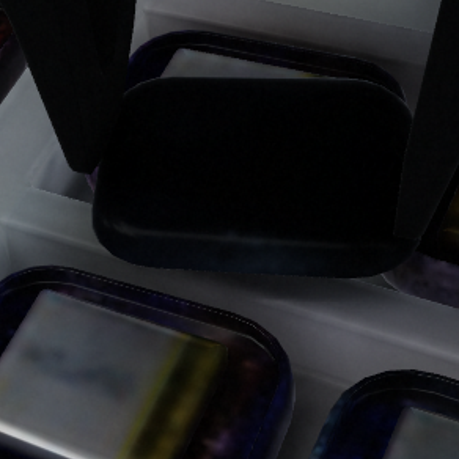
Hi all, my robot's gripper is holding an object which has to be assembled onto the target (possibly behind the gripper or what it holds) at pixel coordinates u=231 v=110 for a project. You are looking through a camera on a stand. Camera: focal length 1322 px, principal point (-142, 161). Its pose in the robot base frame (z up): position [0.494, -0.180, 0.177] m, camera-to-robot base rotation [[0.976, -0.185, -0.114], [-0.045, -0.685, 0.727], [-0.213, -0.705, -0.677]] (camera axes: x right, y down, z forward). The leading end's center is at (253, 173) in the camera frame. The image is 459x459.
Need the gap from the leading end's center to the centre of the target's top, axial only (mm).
4
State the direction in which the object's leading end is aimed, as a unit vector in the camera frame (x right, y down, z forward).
[0.21, 0.68, 0.70]
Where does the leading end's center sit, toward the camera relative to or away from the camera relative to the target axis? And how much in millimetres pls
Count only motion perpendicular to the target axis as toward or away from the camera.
19 mm toward
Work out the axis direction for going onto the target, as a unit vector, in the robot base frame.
[0.00, 0.00, -1.00]
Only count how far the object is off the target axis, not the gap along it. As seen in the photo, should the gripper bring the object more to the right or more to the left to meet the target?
It should bring it more to the left.
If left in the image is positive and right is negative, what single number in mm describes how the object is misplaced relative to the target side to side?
-3 mm
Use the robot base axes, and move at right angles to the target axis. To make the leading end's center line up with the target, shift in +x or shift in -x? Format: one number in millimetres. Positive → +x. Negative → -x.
1
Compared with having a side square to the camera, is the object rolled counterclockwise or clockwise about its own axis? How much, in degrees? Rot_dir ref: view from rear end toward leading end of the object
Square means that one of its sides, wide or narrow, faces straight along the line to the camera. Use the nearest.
2.1 deg clockwise
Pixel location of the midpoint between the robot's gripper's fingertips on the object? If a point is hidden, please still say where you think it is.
(244, 184)
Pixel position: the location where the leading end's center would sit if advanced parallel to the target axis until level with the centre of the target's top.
(253, 193)
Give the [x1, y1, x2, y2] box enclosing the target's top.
[113, 41, 349, 188]
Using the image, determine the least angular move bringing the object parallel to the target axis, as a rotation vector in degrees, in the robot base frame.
[-2, 0, 0]
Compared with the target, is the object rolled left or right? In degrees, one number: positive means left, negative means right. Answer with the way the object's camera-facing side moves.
-18.0
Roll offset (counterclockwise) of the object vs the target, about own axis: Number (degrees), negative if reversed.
18.0
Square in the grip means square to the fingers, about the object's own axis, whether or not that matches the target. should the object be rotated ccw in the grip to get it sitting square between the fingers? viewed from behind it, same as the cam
no
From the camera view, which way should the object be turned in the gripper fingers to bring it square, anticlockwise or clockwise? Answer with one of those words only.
clockwise
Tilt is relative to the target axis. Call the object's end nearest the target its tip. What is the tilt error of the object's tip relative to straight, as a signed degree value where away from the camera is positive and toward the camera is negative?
+1.9°
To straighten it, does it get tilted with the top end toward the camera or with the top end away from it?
Top away
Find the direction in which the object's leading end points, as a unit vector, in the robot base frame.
[0.00, 0.03, -1.00]
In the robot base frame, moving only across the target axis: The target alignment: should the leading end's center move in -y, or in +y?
+y
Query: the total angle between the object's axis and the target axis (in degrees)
2.0
